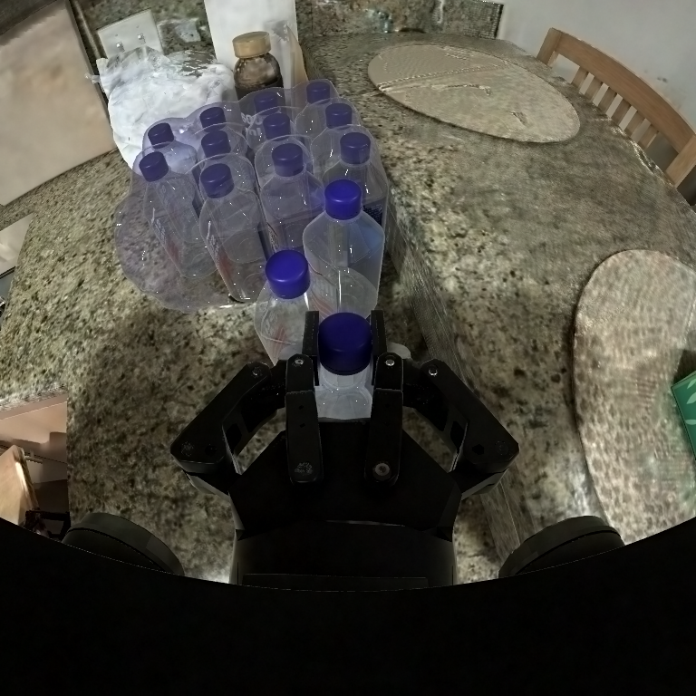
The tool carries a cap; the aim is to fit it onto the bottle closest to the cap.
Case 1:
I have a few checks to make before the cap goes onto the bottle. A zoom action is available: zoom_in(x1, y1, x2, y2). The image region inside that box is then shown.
zoom_in(310, 320, 410, 420)
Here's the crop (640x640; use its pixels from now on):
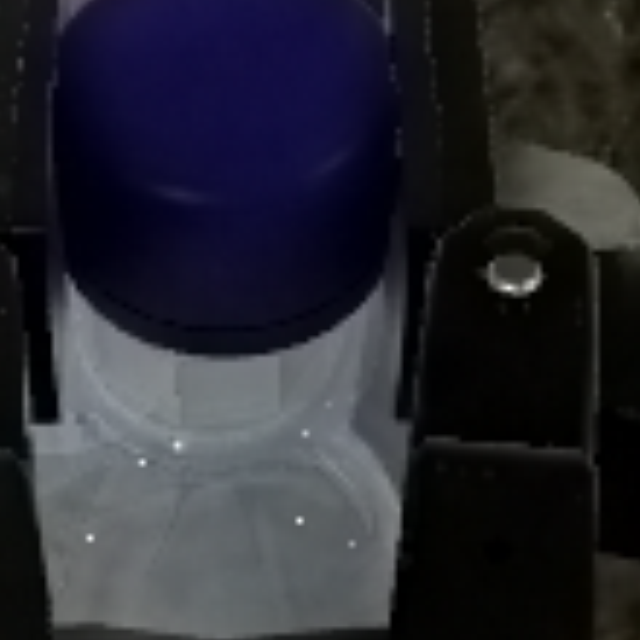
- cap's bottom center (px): (227, 221)
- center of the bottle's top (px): (207, 243)
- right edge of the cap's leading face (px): (397, 215)
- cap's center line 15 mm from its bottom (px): (223, 105)
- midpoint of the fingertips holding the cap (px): (223, 32)
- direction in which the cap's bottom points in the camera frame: [0.01, 0.64, 0.77]
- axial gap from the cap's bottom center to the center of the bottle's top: 6.2 mm
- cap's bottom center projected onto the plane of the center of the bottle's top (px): (227, 249)
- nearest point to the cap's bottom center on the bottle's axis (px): (206, 216)

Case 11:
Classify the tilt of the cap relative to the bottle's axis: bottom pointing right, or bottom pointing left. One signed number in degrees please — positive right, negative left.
0

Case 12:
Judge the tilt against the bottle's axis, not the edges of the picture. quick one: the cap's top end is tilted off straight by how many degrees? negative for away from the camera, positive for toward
-16°

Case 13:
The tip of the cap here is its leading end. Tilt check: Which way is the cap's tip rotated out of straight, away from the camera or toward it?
The tip is rotated 16° toward the camera.
